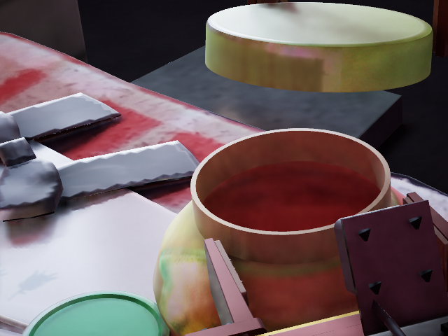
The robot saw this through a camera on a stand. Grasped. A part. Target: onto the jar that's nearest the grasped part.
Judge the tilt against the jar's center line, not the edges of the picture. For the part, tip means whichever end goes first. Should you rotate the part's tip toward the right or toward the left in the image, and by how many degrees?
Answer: Toward the right, 6°
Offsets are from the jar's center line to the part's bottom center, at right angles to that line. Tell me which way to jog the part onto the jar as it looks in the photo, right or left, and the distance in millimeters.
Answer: Left, 13.3 millimeters
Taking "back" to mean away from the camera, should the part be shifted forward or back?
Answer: forward
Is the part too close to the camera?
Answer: No.
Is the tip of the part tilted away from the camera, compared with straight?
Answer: No
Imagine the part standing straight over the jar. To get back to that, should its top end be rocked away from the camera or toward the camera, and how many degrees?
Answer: Toward the camera, 13 degrees.
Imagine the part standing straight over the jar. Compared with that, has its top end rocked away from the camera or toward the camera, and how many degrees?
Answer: Away from the camera, 13 degrees.
